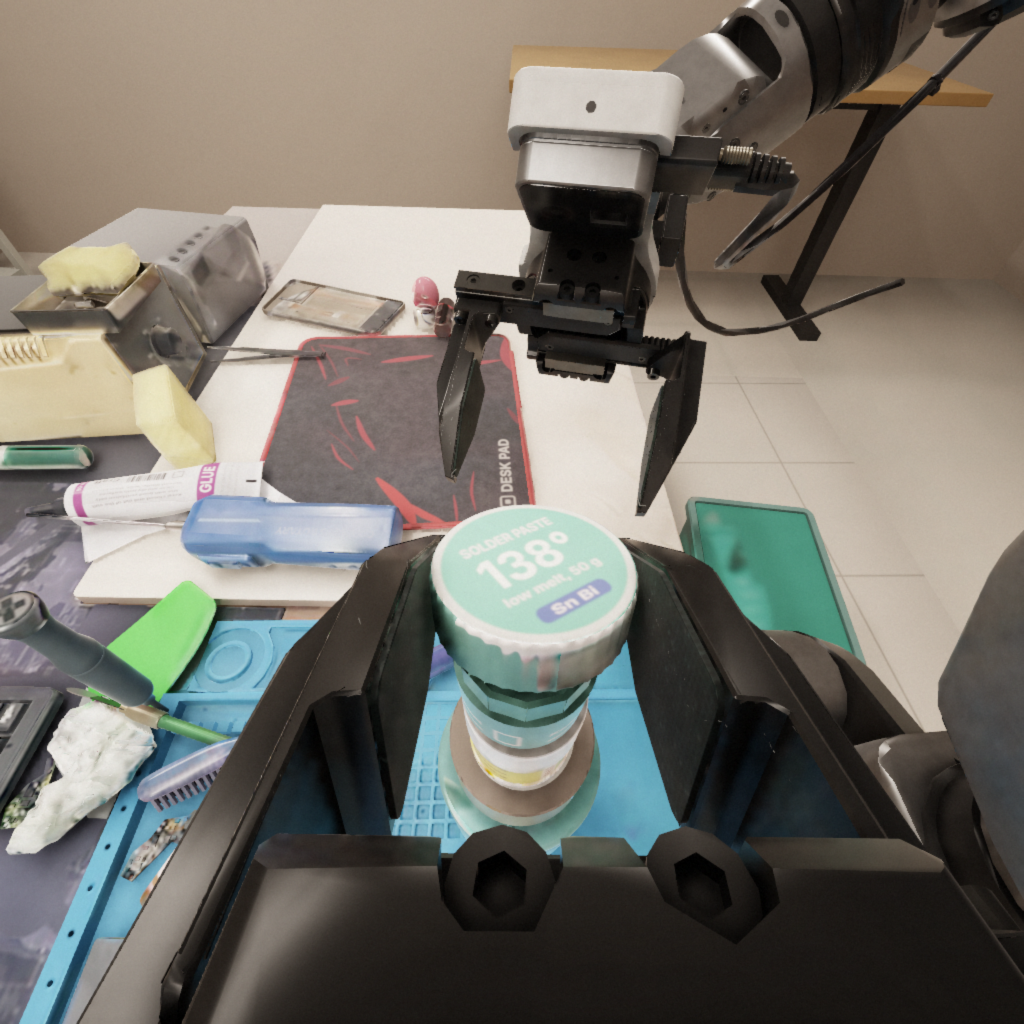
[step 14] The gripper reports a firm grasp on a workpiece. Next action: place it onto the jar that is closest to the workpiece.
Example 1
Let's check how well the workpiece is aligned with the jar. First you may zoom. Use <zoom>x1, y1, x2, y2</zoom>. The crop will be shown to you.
<zoom>380, 500, 690, 810</zoom>
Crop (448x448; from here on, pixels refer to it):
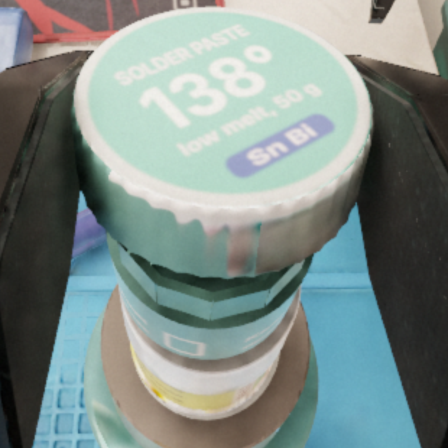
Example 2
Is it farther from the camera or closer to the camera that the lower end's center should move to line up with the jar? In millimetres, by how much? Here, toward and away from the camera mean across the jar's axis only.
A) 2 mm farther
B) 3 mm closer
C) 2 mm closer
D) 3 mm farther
A
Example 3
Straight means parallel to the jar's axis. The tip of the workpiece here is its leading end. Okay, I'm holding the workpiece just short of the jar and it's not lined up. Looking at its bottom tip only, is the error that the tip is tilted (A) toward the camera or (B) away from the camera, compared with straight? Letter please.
A
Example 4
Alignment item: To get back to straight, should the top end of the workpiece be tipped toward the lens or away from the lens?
The top end should be tipped 15° toward the lens.
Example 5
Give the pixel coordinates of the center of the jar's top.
[213, 193]
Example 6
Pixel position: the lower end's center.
[217, 156]
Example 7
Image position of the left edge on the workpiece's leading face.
[80, 142]
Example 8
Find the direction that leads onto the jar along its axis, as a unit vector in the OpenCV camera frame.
[-0.02, 0.63, 0.77]
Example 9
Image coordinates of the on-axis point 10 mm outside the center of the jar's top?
[216, 163]
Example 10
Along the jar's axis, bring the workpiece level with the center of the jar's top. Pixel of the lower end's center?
[212, 203]
